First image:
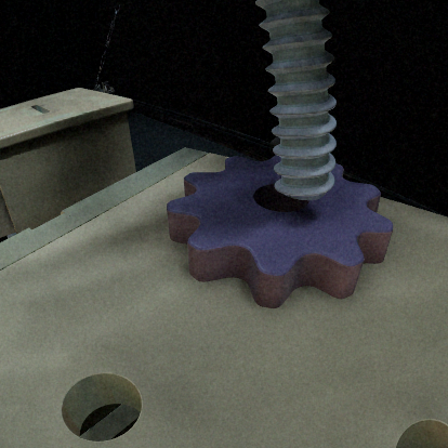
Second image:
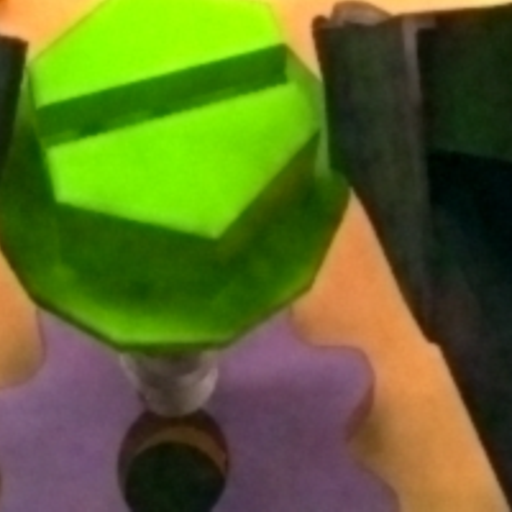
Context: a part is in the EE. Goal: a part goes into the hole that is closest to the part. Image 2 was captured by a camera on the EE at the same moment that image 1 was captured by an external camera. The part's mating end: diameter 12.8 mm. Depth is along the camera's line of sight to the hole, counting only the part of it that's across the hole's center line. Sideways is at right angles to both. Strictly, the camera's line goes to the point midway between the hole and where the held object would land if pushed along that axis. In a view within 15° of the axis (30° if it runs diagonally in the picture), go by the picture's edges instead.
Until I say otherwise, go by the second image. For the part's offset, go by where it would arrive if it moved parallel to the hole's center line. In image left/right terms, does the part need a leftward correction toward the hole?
Yes
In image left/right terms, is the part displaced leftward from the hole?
No
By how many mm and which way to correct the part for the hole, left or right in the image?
2.5 mm left
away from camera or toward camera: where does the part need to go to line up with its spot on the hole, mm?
toward camera, 8.0 mm
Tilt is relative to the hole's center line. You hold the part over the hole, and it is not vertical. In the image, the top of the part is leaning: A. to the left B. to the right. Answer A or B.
B
